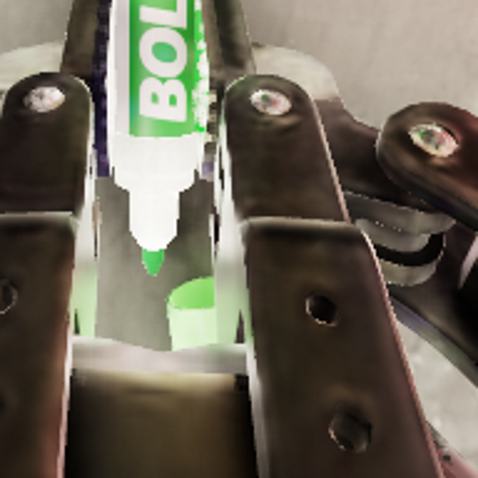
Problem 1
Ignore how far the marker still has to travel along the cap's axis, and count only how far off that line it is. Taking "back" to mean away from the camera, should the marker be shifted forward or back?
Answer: forward
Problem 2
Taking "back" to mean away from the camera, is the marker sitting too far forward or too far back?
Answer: too far back
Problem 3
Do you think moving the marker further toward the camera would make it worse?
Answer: No
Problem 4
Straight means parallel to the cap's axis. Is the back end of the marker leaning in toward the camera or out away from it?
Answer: toward
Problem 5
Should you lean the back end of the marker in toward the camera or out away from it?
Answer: away
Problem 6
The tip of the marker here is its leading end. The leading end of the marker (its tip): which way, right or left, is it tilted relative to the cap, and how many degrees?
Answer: Left, 12.4°
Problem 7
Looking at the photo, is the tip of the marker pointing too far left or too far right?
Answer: It's pointing too far left.
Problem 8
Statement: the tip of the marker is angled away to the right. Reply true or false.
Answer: false
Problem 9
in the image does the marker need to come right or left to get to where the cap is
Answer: right
